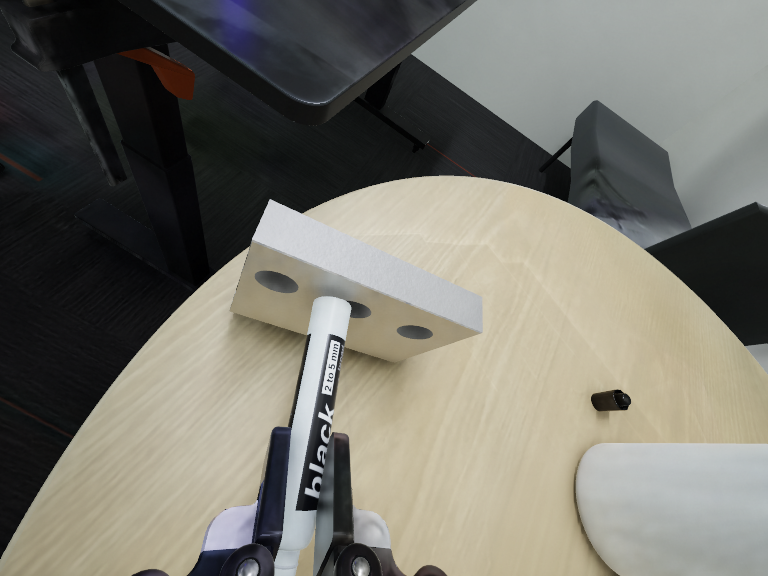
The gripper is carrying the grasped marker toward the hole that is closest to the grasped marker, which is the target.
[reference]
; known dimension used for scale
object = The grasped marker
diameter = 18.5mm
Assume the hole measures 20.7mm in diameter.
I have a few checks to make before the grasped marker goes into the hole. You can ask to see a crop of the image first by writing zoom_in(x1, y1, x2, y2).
zoom_in(190, 210, 460, 480)
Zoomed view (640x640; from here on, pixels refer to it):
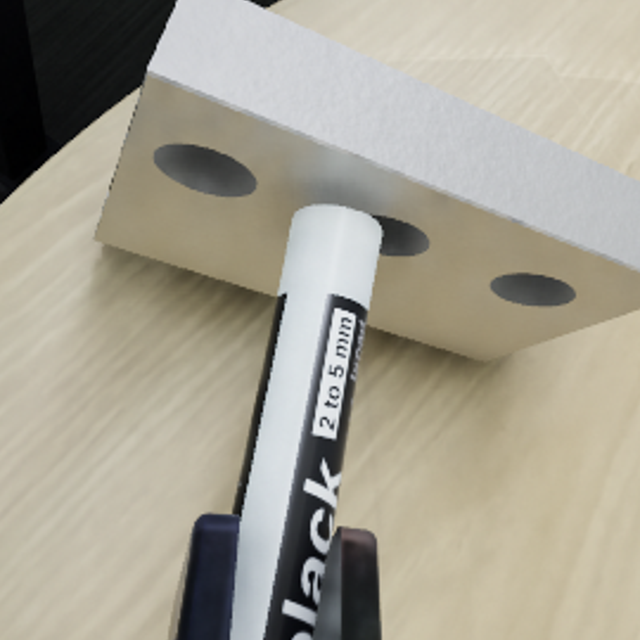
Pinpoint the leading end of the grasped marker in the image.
(338, 224)
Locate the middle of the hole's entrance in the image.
(383, 236)
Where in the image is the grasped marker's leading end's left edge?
(292, 216)
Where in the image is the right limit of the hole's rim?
(429, 247)
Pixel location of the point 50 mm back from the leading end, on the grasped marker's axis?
(289, 483)
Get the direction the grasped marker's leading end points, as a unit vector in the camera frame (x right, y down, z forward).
[0.09, -0.88, 0.47]
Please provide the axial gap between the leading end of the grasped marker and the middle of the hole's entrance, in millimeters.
3.7 mm
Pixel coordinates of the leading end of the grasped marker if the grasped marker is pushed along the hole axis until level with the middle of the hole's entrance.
(342, 208)
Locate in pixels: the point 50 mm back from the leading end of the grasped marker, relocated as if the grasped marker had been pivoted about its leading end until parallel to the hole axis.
(273, 481)
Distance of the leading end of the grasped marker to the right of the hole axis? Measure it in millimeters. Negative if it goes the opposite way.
-10.0
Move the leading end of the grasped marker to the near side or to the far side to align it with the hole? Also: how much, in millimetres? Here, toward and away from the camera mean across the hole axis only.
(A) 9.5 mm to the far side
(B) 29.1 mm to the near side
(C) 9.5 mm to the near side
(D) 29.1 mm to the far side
A
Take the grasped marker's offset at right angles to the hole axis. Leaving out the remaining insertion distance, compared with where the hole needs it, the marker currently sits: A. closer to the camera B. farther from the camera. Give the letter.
A
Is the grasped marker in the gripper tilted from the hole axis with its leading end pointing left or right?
left
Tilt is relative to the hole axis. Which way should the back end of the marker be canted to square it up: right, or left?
It should be canted left.
